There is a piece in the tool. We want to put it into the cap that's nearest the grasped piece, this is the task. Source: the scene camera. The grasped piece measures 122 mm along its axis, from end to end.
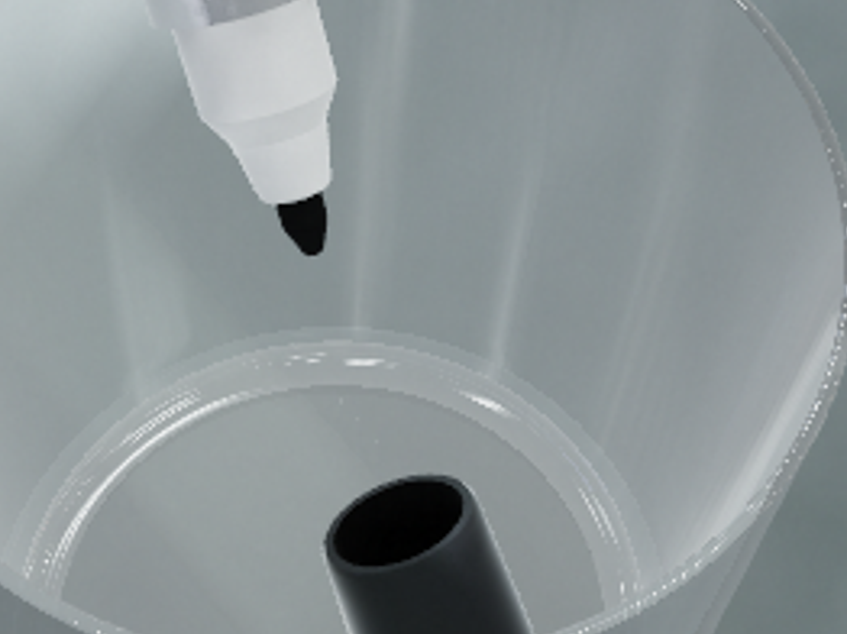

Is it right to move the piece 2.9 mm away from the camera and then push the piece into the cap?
No. Swing the piece's back end 4 degrees left and 6 degrees towards the camera, pivoting on its leading end. Then make that move, and push it straight in.
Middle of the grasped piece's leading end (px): [315, 254]
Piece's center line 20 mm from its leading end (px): [253, 46]
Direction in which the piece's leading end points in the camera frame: [0.22, 0.92, 0.31]
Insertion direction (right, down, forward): [0.27, 0.87, 0.41]
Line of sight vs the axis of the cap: 57 degrees
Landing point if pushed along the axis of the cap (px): [420, 530]
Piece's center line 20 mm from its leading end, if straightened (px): [239, 56]
